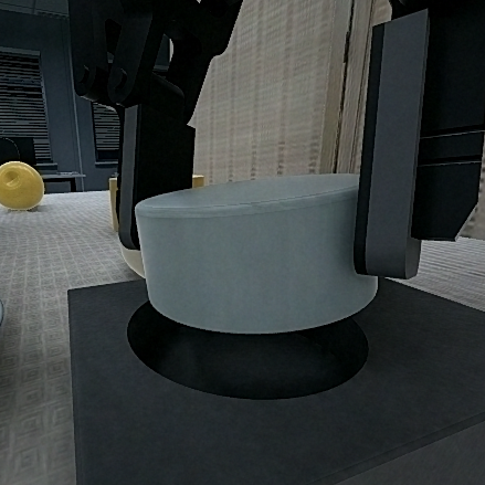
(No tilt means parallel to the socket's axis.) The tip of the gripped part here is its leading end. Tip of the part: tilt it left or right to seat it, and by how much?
Left by 6°
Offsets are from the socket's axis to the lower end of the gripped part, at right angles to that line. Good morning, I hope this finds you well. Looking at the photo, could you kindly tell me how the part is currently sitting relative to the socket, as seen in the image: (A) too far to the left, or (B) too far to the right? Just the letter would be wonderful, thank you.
B
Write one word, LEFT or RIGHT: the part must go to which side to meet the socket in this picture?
LEFT
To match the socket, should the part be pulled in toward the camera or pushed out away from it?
Pulled in
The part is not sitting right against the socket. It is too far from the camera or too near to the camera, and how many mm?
Too far from the camera, by 5 mm.
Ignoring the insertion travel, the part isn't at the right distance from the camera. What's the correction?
Bring it closer to the camera.
